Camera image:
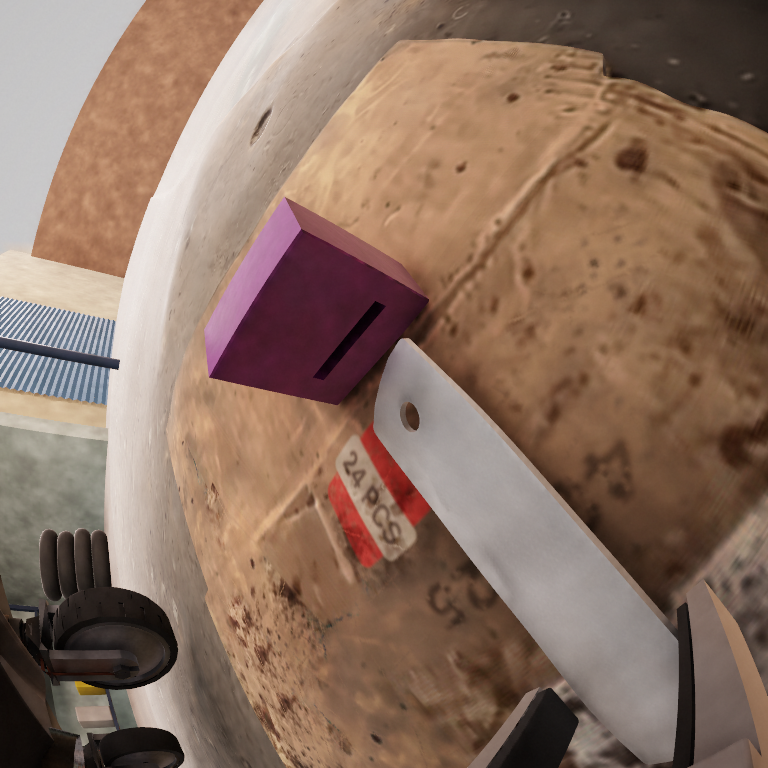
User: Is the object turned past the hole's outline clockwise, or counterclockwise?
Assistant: counterclockwise
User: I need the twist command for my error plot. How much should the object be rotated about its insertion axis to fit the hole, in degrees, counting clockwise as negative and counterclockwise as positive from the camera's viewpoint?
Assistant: -23°
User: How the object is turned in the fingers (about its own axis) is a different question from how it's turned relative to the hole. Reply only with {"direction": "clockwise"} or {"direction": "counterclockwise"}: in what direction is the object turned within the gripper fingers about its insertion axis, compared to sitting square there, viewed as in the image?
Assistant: {"direction": "counterclockwise"}
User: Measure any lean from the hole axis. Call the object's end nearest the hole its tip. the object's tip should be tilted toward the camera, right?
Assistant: yes
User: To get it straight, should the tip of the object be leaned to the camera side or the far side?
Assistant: Lean it 4° to the camera side.
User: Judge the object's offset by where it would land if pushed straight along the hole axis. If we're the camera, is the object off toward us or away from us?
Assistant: toward us
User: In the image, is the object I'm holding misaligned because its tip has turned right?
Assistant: No
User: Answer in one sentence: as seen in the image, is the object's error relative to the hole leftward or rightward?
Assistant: Its error is rightward.
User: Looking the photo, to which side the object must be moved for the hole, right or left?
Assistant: Left
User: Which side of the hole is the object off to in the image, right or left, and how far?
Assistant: Right, 5 mm
